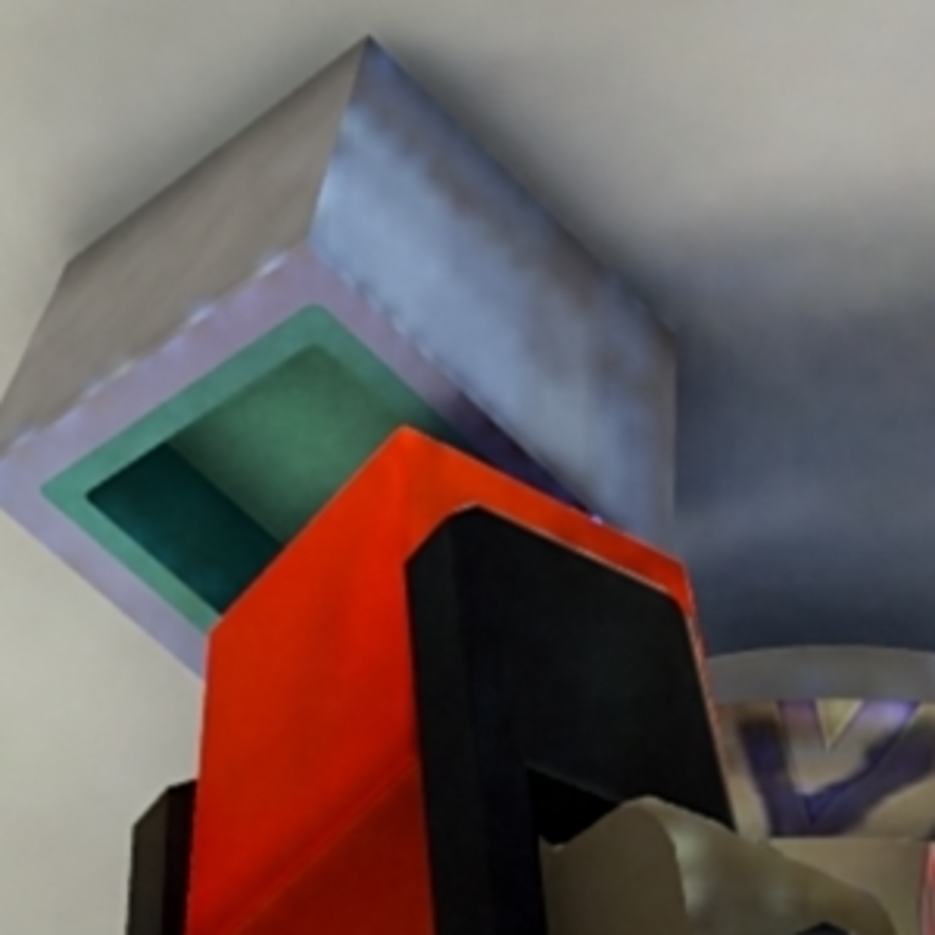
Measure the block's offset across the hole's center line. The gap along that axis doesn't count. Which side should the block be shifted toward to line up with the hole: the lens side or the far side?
the far side
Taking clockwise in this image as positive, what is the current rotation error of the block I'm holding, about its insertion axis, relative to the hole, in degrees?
-12°
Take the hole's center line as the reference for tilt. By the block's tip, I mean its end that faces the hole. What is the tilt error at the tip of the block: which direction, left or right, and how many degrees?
Left, 10°
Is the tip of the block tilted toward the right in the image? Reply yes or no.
no
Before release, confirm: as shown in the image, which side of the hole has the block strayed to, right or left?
Right
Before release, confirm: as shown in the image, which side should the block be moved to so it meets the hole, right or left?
Left
